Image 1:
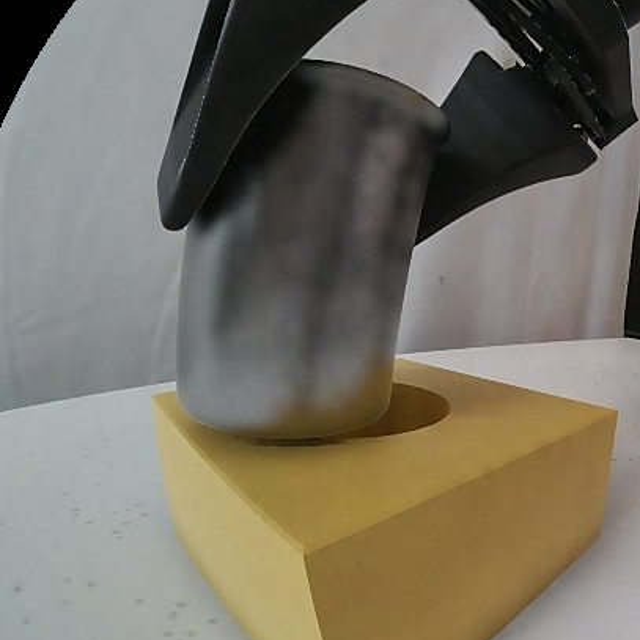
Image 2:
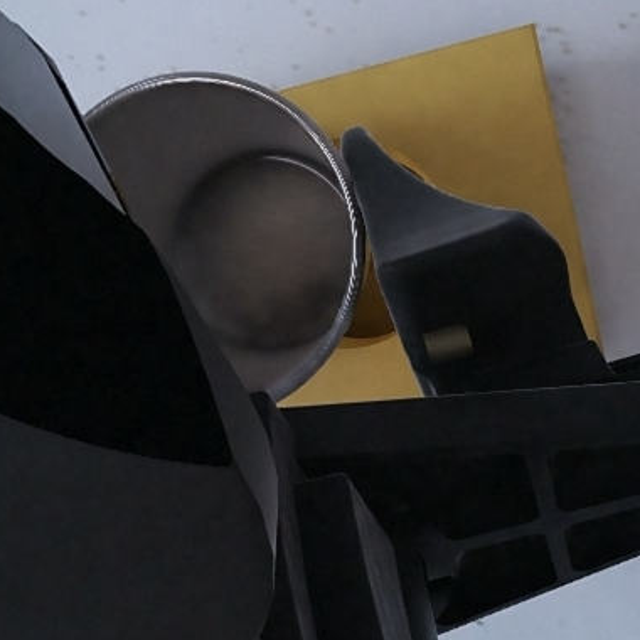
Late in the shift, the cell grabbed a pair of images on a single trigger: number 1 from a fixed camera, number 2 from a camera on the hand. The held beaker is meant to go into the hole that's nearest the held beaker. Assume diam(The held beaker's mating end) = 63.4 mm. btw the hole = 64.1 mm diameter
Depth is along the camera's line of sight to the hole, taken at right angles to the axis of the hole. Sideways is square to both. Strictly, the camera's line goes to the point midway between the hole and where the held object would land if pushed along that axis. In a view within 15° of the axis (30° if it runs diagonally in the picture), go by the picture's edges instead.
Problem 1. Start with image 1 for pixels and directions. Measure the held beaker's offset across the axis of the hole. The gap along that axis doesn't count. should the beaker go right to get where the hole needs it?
yes

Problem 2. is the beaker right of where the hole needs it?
no

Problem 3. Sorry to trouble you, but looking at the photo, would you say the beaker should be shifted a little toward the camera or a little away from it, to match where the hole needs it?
away

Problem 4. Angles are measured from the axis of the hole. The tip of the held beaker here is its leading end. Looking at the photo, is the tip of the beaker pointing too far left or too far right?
It's pointing too far left.
